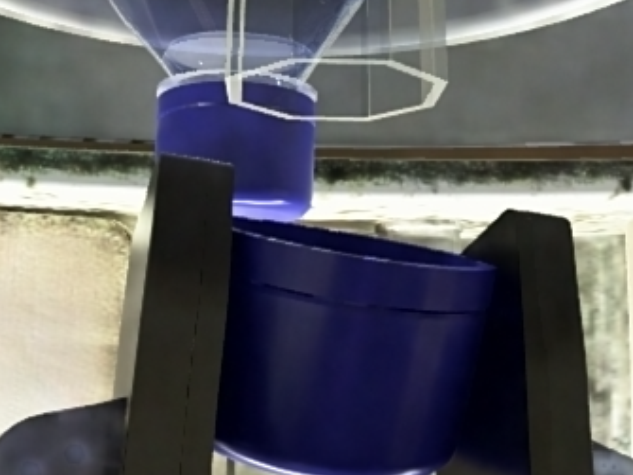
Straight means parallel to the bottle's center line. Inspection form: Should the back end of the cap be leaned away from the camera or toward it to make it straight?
The back end should be leaned 12° toward the camera.

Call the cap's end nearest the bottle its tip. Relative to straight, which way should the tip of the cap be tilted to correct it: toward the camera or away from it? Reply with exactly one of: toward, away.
away

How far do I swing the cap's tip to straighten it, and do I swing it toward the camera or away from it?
12°, away from the camera

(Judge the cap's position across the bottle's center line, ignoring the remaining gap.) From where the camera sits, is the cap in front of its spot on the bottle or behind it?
in front

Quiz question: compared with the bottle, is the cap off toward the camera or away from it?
Toward it

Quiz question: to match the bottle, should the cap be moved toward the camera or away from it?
Away from it

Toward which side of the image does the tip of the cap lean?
Right

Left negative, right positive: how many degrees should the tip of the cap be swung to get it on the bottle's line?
-10°

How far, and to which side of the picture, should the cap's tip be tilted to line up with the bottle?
10° to the left

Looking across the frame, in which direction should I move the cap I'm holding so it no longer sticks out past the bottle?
To the left.

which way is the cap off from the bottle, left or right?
right
